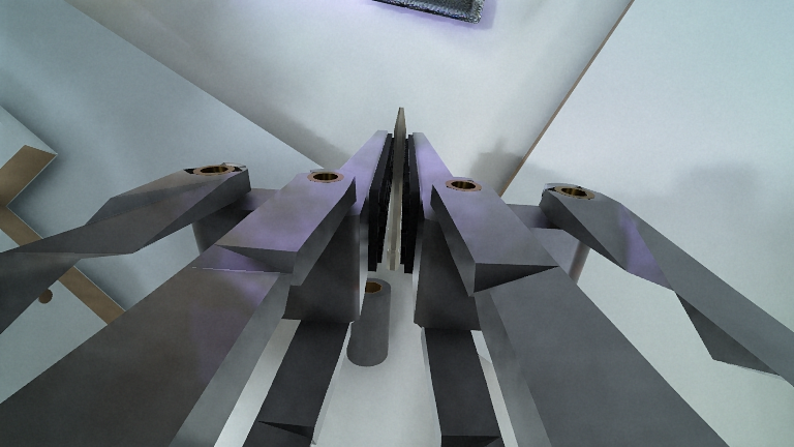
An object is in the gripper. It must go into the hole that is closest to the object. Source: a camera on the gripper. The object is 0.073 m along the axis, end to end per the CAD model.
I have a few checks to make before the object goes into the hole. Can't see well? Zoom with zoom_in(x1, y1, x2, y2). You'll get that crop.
zoom_in(300, 190, 430, 320)
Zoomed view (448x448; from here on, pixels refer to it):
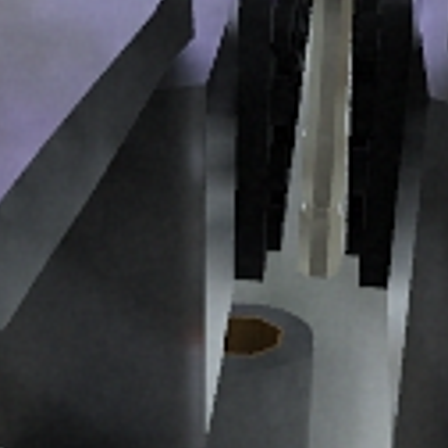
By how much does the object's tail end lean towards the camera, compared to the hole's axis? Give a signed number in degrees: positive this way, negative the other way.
4
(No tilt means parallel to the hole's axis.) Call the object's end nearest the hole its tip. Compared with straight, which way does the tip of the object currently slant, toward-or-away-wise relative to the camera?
Away from the camera
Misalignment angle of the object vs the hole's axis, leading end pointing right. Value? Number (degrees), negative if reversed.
0
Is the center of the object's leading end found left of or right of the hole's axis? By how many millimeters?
Right, 10.8 mm
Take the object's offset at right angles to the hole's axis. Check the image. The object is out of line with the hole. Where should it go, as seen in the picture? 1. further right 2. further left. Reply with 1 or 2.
2
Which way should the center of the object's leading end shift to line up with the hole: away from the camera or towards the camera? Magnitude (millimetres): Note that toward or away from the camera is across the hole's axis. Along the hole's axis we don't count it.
Away, 2.3 mm
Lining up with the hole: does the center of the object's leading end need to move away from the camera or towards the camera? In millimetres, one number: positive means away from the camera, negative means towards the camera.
2.3
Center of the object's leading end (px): [318, 267]
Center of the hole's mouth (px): [240, 335]
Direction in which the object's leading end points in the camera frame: [-0.06, 0.95, 0.32]
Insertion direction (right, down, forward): [-0.05, 0.97, 0.26]
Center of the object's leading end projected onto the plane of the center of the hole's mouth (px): [314, 344]
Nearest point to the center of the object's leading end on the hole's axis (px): [242, 258]
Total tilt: 4°
